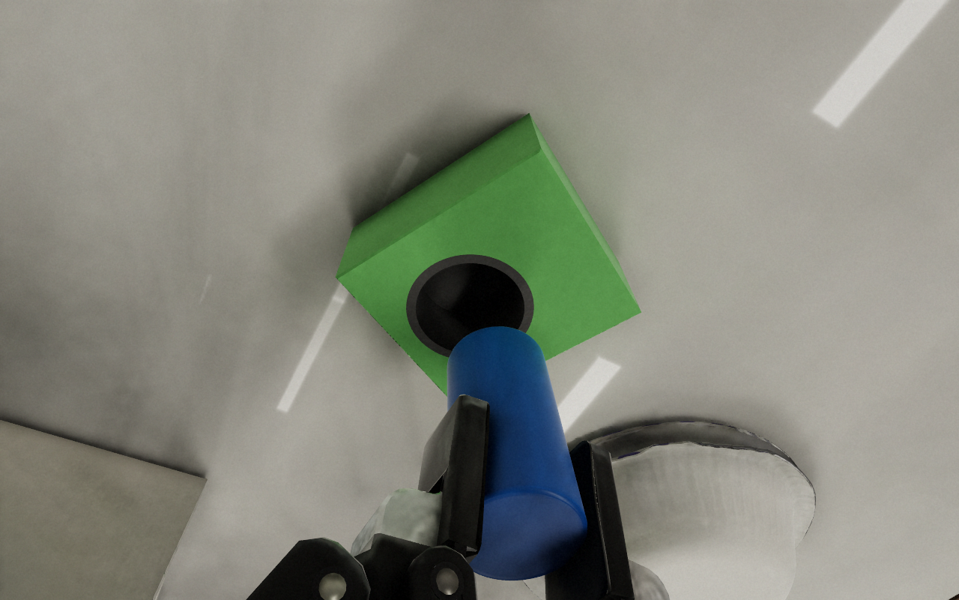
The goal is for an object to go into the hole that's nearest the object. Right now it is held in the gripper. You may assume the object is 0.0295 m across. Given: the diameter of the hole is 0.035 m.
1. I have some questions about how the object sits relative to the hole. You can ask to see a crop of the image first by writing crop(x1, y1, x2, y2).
crop(220, 120, 700, 600)
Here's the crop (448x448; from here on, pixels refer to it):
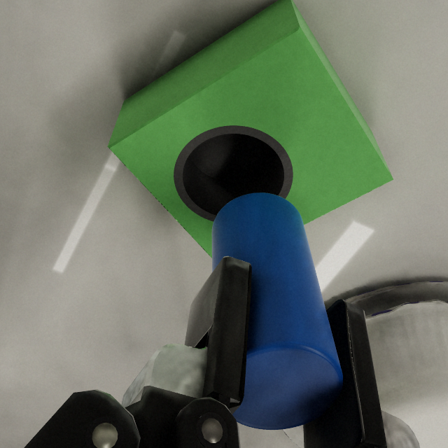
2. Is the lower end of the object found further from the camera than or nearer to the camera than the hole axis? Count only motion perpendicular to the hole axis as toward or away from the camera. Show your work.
Leading end at (257, 229), hole at (233, 177)
Gap along the axis ≈ 19.3 mm
Pushed straight in, it lands at (255, 194)
Its miss has a component of 17.7 px further from the camera
Scale that way ≈ 2.34 px/mm
Offset = 17.7 / 2.34 = 7.6 mm
Final answer: Further
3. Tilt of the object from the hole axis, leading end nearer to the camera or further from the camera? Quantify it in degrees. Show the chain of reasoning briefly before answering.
Leading end at (257, 229)
50 mm back along its center line: (273, 352)
If it were straight, that would be at (267, 360)
The difference has a component of 7.9 px nearer to the camera
At about 2.64 px/mm, that's 7.9 / 2.64 = 3.0 mm
Its back end leans asin(3.0 / 50) = 3° that way, so its leading end points further from the camera
Final answer: Further, 3°
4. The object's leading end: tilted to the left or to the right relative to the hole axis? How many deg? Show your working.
Leading end at (257, 229)
50 mm back along its center line: (273, 352)
If it were straight, that would be at (267, 360)
The difference has a component of 6.9 px to the right
At about 4.1 px/mm, that's 6.9 / 4.1 = 1.7 mm
Its back end leans asin(1.7 / 50) = 2° that way, so its leading end points to the left
Final answer: Left, 2°
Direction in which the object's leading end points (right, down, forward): [-0.05, -0.50, 0.87]
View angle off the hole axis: 34°
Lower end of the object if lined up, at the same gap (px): (234, 212)
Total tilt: 4°
